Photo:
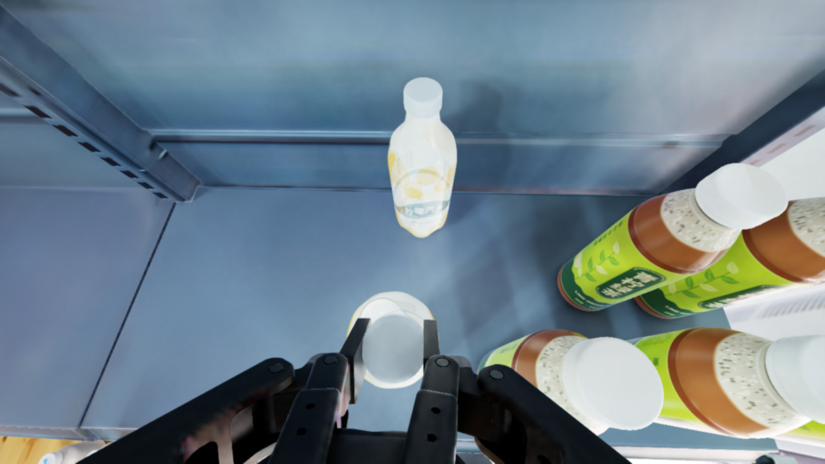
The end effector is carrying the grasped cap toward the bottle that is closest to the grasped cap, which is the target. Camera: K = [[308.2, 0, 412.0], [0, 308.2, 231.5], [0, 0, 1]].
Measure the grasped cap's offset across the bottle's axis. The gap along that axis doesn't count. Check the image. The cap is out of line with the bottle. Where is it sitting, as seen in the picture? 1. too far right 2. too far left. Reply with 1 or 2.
1
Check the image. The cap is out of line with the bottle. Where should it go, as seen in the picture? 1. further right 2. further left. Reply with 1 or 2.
2
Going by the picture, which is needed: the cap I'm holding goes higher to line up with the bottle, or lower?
higher
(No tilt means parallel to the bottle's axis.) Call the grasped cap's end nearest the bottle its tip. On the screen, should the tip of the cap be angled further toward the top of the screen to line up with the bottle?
No
